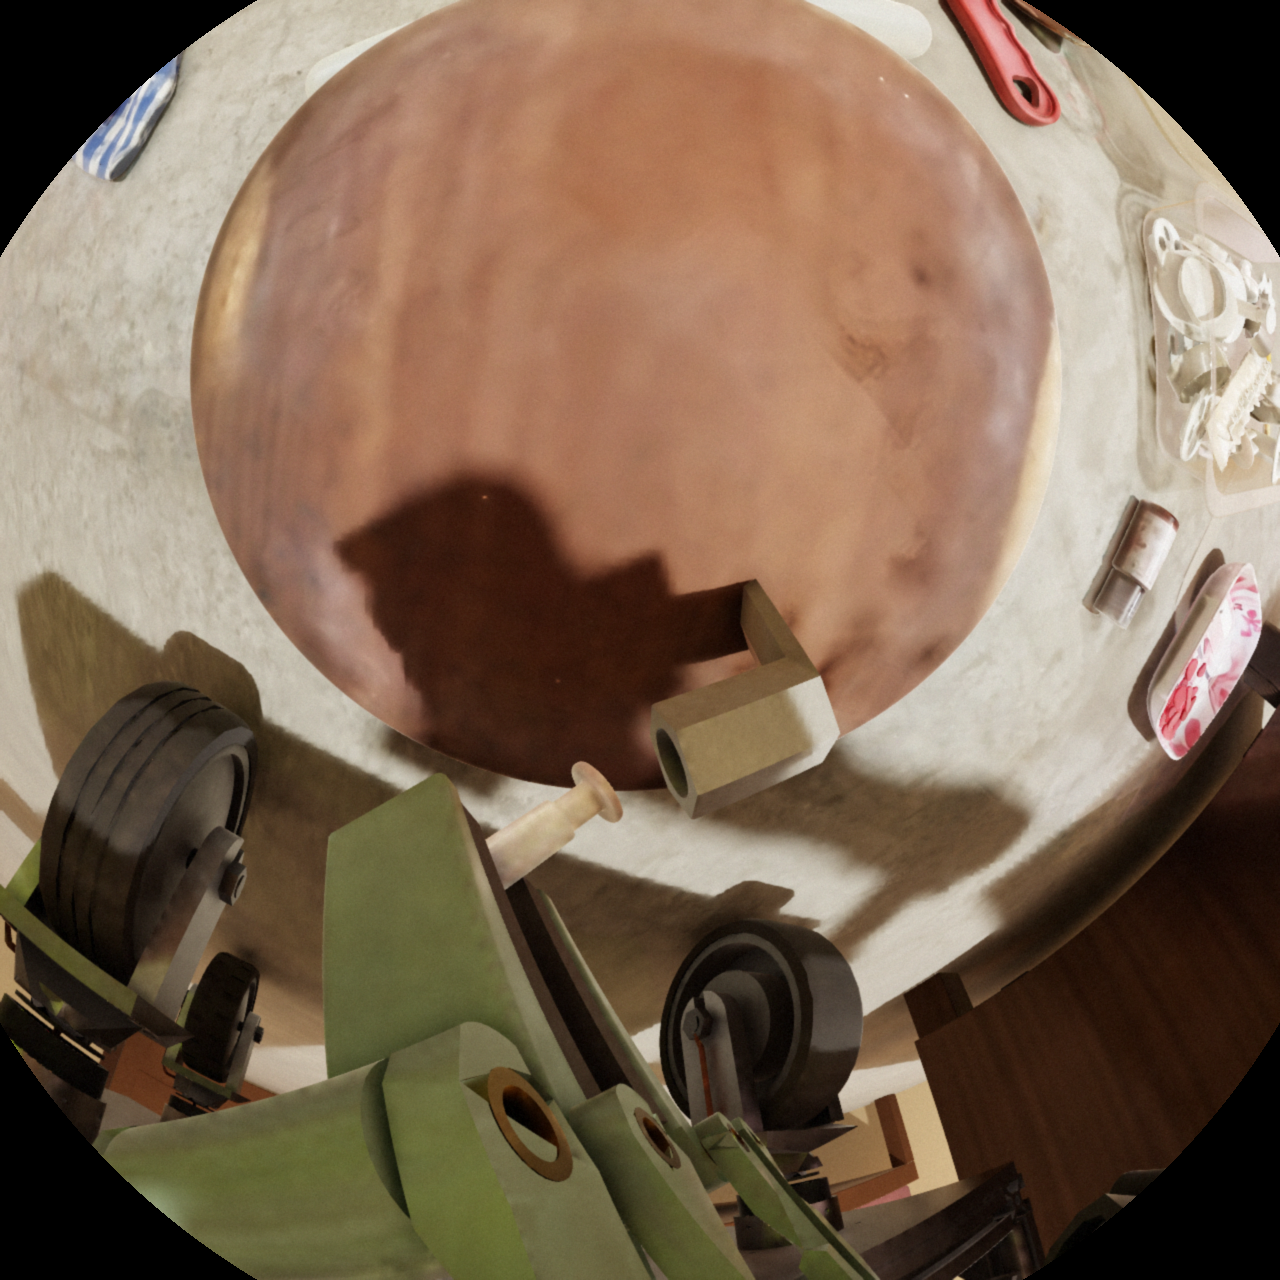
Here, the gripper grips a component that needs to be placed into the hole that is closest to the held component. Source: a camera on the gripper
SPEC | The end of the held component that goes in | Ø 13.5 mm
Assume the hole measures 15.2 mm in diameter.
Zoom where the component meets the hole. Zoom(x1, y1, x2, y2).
zoom(380, 540, 730, 890)
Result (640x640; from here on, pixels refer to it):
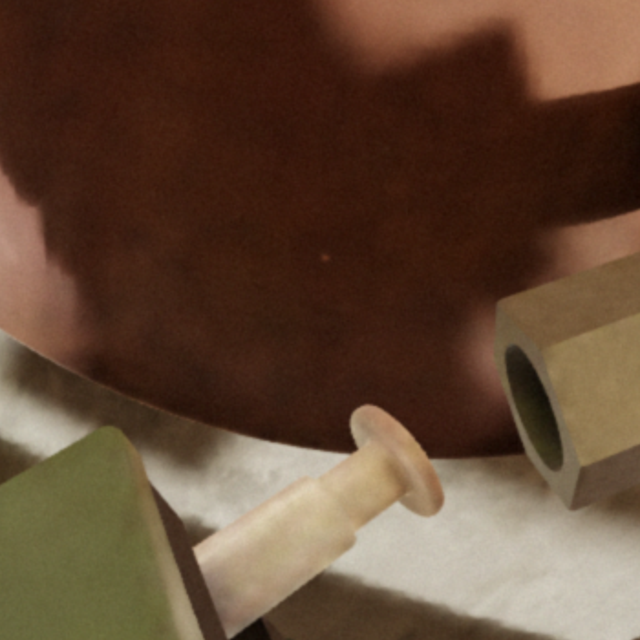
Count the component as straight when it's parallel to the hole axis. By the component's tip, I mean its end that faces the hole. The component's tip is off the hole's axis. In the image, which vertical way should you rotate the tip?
Down
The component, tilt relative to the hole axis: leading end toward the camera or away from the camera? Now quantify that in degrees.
Away, 14°
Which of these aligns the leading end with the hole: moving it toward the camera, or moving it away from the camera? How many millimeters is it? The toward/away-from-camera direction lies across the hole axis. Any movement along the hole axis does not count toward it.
Away, 2.2 mm
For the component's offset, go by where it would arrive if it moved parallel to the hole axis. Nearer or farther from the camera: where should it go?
farther
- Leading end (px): [405, 455]
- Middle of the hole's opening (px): [533, 408]
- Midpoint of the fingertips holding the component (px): [132, 634]
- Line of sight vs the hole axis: 76°
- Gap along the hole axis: 15.0 mm
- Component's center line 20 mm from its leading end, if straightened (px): [221, 515]
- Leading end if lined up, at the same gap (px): [403, 454]
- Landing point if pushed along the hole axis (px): [538, 407]
